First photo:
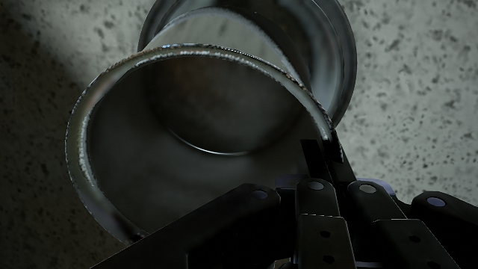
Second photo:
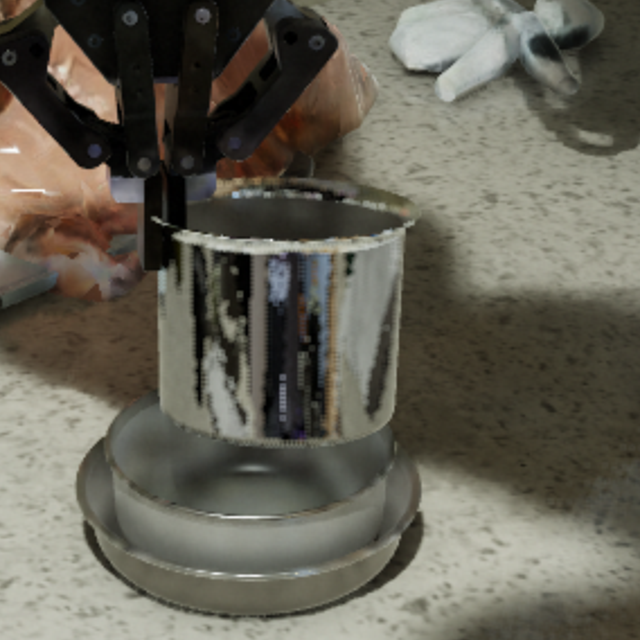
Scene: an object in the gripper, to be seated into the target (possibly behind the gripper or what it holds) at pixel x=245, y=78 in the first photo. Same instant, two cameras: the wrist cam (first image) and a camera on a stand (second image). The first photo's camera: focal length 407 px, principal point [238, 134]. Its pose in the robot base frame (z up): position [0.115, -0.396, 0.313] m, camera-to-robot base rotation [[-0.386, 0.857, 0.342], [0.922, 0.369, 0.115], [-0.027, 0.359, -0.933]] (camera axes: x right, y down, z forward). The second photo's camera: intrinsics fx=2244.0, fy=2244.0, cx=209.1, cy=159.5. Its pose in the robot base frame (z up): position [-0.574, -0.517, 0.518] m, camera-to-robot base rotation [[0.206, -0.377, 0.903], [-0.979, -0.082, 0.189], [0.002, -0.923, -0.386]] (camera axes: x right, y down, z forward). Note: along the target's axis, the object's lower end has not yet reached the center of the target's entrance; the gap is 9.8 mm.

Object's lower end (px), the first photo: [224, 87]
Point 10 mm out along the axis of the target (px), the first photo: [245, 83]
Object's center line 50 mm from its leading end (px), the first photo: [213, 135]
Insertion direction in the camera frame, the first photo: [0.03, -0.36, 0.93]
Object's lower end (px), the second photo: [276, 411]
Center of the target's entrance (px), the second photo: [250, 440]
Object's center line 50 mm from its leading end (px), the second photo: [279, 285]
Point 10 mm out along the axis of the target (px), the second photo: [250, 417]
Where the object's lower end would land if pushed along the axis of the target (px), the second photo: [276, 434]
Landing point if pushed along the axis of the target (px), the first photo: [225, 83]
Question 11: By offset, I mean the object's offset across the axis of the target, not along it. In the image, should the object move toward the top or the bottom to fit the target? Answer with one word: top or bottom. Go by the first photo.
top
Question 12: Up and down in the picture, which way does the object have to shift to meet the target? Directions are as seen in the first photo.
Up
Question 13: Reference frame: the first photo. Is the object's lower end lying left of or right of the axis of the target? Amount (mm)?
Left, 10.9 mm
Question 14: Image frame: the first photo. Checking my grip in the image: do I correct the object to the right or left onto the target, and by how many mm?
Right, 10.9 mm
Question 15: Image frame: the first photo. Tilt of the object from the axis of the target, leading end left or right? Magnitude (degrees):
Right, 2.8°
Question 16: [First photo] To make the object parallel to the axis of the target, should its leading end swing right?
No
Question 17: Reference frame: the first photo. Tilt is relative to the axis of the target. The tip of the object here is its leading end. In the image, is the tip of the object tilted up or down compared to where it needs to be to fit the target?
up
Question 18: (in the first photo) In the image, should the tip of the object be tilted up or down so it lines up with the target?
down
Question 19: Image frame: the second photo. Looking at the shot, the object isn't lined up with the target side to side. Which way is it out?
Right
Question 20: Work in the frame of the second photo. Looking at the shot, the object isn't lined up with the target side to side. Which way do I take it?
Left
